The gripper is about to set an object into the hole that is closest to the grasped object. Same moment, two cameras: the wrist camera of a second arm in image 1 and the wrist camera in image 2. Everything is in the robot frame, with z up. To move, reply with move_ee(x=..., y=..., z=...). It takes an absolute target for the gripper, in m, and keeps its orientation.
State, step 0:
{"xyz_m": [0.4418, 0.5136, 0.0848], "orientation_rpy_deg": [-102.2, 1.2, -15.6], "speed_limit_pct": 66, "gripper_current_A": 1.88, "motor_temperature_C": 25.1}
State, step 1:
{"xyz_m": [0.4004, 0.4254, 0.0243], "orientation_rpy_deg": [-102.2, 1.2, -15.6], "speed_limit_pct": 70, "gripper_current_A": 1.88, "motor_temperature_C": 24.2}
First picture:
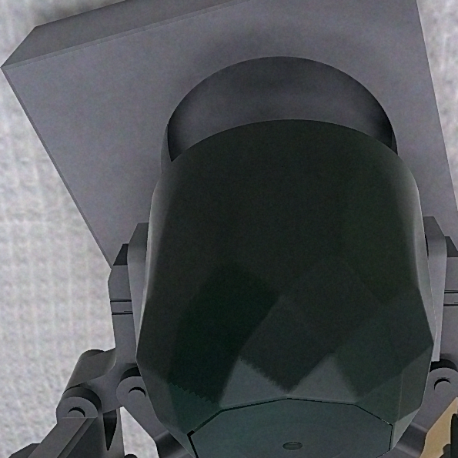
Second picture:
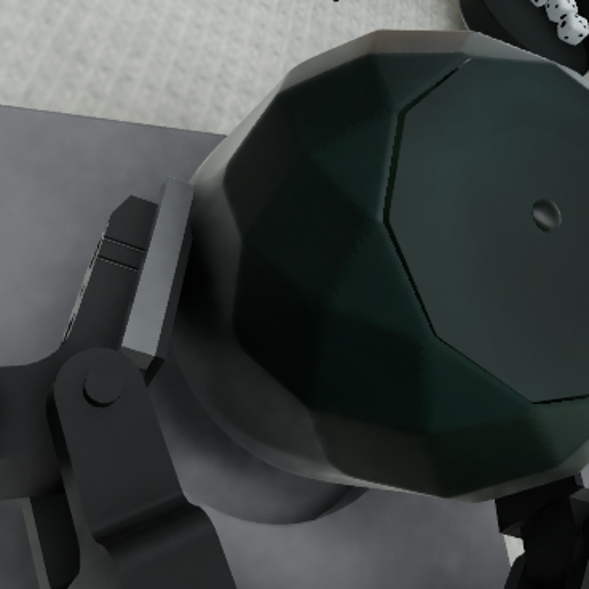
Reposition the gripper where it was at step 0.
move_ee(x=0.4418, y=0.5136, z=0.0848)
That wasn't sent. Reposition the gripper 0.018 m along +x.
move_ee(x=0.4184, y=0.4254, z=0.0243)
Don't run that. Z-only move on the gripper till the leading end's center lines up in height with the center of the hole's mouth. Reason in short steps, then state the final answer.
Now at [0.4004, 0.4254, 0.0243]
Move by [0.0000, 0.0000, -0.0317]
x: 0.4004 + 0.0000 = 0.4004
y: 0.4254 + 0.0000 = 0.4254
z: 0.0243 - 0.0317 = -0.0074
=> move_ee(x=0.4004, y=0.4254, z=-0.0074)
